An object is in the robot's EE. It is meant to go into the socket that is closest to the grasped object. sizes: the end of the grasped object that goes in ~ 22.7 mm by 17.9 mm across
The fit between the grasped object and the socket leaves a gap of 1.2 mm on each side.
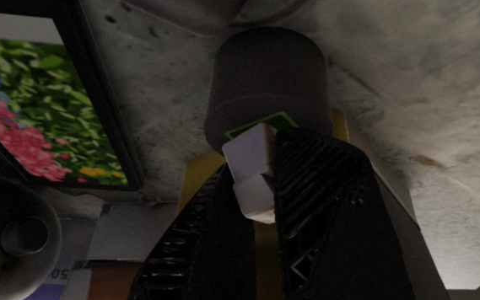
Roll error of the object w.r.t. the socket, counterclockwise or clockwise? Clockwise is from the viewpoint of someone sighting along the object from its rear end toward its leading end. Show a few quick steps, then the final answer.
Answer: Across its leading end, its midline runs from (237, 152) to (278, 128)
Matched to the socket, that would run from (234, 150) to (281, 130)
So it's rolled about 8° counterclockwise
Answer: Counterclockwise
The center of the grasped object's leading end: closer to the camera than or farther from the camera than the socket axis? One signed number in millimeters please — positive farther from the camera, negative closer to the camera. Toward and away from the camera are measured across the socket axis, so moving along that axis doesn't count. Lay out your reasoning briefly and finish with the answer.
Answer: Leading end at (257, 140), socket at (267, 136)
Gap along the axis ≈ 4.8 mm
Pushed straight in, it lands at (257, 130)
Its miss has a component of 5.6 px closer to the camera
Scale that way ≈ 1.38 px/mm
Offset = 5.6 / 1.38 = 4.1 mm
Answer: -4.1
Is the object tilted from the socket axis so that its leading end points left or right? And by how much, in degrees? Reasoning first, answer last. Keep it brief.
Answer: Leading end at (257, 140)
30 mm back along its center line: (264, 215)
If it were straight, that would be at (254, 214)
The difference has a component of 10.3 px right
At about 2.93 px/mm, that's 10.3 / 2.93 = 3.5 mm
Its rear end leans asin(3.5 / 30) = 7° that way, so its leading end points left
Answer: 7° left
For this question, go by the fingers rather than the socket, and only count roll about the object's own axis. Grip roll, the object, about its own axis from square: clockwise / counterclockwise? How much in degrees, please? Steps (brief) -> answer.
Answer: Across its leading end, its midline runs from (237, 152) to (278, 128)
Square in the fingers, that would run from (235, 150) to (281, 130)
So it's rolled about 7° counterclockwise
Answer: 7° counterclockwise
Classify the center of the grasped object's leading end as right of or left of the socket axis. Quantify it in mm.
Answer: 4.2 mm left
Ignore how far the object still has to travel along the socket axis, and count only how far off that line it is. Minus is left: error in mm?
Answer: -4.2 mm
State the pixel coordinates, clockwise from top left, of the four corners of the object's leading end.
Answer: (221, 144), (263, 119), (293, 136), (252, 158)
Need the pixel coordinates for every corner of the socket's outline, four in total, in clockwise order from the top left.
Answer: (228, 133), (281, 114), (306, 139), (256, 155)
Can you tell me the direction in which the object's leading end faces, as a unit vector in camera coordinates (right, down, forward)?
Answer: [-0.09, -0.81, 0.58]
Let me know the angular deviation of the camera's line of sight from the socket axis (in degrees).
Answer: 56
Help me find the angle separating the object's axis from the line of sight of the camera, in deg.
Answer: 58
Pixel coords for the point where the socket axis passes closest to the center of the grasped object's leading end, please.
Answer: (267, 146)
